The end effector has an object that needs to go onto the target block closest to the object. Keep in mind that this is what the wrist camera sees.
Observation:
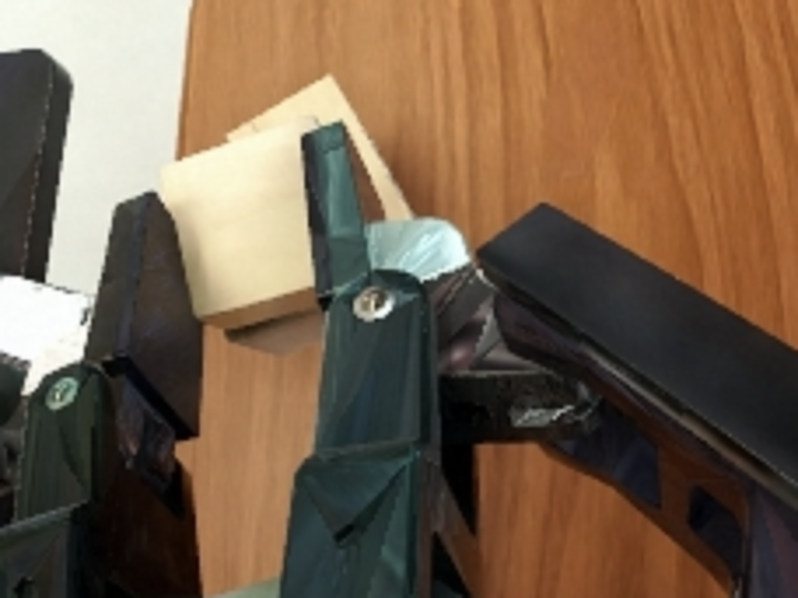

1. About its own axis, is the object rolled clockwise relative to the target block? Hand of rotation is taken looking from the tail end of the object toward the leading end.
yes
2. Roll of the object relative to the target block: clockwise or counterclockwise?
clockwise
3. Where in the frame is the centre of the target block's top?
(275, 238)
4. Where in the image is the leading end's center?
(277, 236)
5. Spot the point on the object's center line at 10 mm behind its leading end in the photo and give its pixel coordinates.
(259, 222)
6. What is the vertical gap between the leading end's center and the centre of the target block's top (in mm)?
0.2 mm
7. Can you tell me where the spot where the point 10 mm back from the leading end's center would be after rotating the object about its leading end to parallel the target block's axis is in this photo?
(259, 222)
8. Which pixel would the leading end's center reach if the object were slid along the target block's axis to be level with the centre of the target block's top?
(278, 237)
